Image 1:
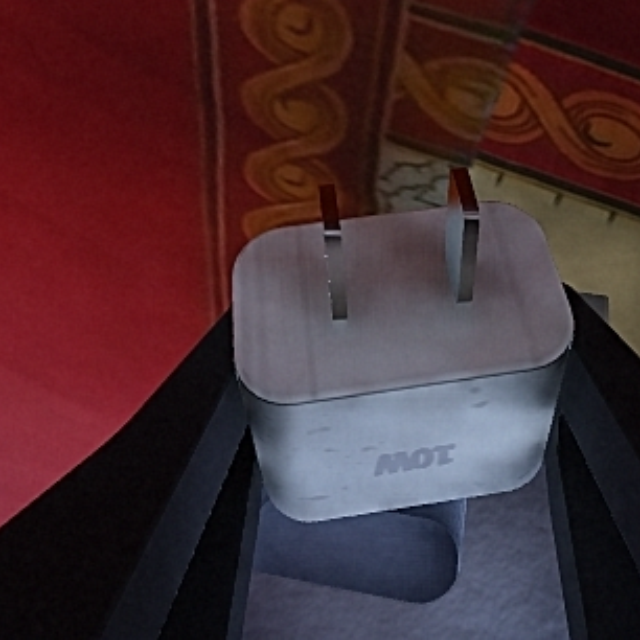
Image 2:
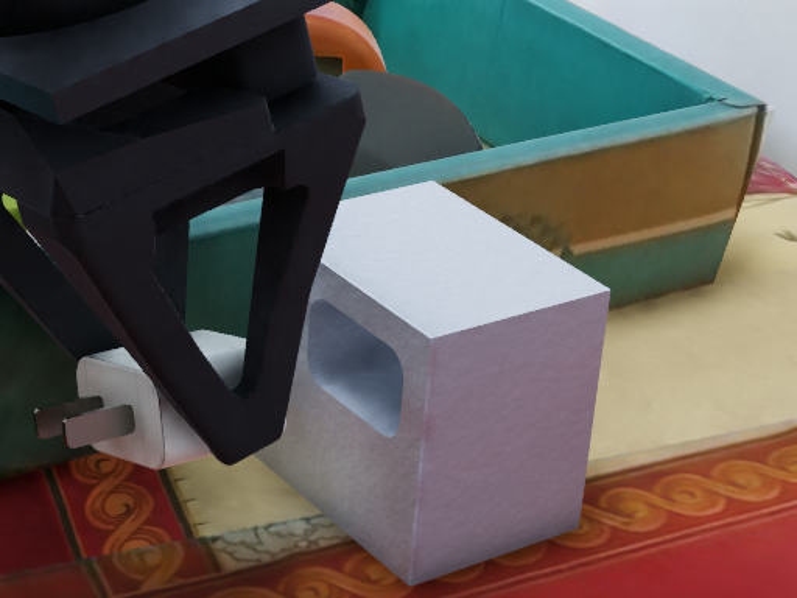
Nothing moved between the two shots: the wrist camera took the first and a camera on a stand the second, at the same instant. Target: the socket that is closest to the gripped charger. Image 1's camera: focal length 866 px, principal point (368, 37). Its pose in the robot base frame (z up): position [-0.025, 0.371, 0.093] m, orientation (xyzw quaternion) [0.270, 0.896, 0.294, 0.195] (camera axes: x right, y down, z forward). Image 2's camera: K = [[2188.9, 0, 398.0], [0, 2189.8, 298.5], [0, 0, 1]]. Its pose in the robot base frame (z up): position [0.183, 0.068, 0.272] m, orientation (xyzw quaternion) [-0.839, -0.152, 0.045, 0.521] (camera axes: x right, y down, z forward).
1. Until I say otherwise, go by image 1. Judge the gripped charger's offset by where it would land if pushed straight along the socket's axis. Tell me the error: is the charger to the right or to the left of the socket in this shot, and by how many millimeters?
To the right, 8.1 millimeters
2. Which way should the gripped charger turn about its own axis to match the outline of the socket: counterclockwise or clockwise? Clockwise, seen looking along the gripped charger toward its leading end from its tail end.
clockwise
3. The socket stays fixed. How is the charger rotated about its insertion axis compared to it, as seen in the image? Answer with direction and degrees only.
counterclockwise 18 degrees
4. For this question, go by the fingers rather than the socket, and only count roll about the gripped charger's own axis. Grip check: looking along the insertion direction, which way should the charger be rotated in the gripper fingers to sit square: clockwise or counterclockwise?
Clockwise
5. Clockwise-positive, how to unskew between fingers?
+9°
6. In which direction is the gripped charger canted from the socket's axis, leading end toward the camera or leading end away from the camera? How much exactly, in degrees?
away, 1 deg
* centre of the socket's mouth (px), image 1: (341, 503)
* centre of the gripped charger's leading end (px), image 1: (398, 424)
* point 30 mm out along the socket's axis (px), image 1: (332, 399)
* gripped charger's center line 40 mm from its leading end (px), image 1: (397, 235)
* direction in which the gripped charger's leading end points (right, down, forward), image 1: [0.03, 0.75, 0.66]
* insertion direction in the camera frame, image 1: [0.02, 0.77, 0.64]
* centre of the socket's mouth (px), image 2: (353, 366)
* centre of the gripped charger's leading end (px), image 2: (242, 381)
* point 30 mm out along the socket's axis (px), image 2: (236, 399)
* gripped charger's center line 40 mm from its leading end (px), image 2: (76, 422)
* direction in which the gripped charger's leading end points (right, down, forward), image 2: [0.80, -0.19, 0.57]
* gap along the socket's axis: 23.4 mm
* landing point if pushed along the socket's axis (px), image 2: (332, 357)
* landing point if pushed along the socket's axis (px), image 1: (398, 502)
